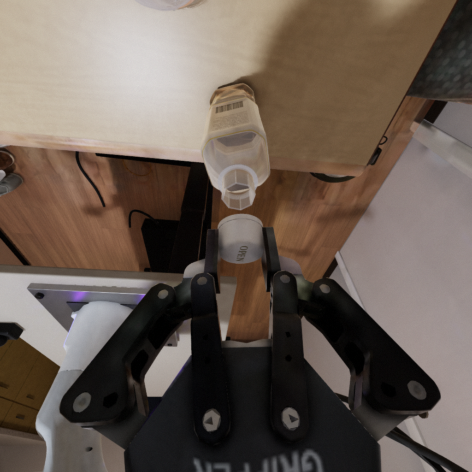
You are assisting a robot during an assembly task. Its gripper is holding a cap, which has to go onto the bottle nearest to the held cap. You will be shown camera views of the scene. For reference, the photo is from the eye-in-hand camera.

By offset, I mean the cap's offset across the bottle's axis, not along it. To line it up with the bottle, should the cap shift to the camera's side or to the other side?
the camera's side
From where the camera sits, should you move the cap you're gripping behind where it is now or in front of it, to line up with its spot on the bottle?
In front
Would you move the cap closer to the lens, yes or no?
Yes
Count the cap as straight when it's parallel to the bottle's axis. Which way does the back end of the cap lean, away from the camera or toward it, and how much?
Away from the camera, 11 degrees.
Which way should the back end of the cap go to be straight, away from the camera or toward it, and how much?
Toward the camera, 11 degrees.
